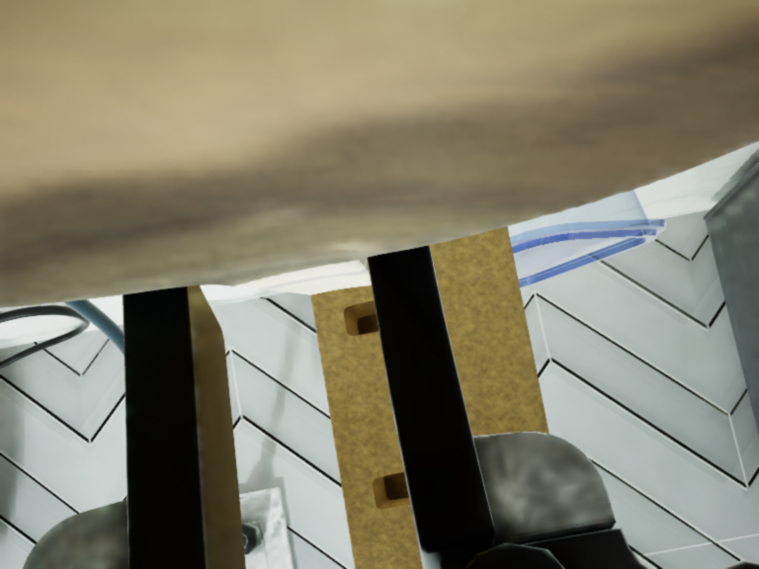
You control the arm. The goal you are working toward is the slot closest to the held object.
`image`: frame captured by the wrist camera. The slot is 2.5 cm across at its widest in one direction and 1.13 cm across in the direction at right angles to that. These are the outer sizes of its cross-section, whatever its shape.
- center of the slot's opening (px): [378, 315]
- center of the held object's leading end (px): [338, 277]
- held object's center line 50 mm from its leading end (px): [332, 271]
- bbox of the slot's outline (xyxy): [343, 296, 415, 335]
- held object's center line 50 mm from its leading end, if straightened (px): [310, 249]
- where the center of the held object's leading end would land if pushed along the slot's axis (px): [351, 289]
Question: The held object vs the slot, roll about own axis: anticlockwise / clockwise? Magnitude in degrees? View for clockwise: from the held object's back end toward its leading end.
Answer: clockwise, 1°
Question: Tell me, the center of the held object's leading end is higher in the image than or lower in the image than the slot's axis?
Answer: higher
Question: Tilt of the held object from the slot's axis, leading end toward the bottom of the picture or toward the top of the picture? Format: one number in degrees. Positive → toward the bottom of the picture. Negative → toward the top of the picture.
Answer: -7
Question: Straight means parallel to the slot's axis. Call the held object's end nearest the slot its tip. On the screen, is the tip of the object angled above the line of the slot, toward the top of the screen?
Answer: Yes
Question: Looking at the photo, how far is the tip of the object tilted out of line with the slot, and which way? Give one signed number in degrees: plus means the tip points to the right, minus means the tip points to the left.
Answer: -7°
